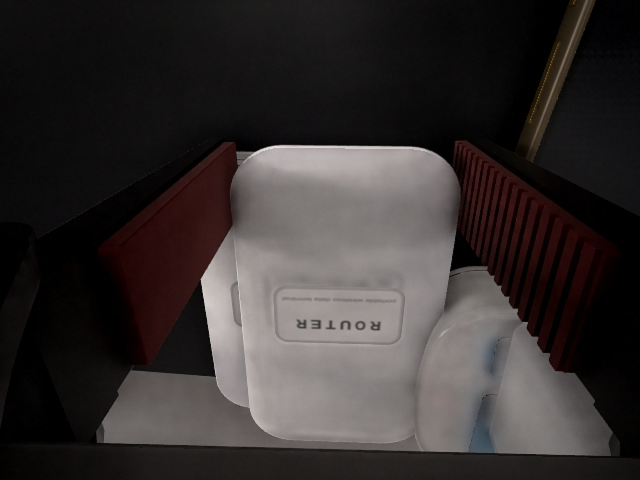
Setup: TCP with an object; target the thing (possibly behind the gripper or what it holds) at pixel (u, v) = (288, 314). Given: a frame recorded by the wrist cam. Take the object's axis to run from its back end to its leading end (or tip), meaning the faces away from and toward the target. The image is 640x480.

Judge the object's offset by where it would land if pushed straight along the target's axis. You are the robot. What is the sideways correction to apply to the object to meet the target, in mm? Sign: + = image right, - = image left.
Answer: -17.7 mm
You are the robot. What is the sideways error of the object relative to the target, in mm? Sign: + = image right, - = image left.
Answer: +17.7 mm
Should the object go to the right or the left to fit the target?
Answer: It should go to the left.
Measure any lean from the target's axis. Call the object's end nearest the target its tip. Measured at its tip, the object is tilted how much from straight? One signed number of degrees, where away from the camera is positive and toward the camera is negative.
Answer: +4°
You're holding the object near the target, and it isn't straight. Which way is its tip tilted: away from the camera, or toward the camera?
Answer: away
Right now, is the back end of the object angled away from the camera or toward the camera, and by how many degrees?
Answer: Toward the camera, 4 degrees
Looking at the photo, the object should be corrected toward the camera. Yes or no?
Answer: No
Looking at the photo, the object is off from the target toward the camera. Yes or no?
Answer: Yes
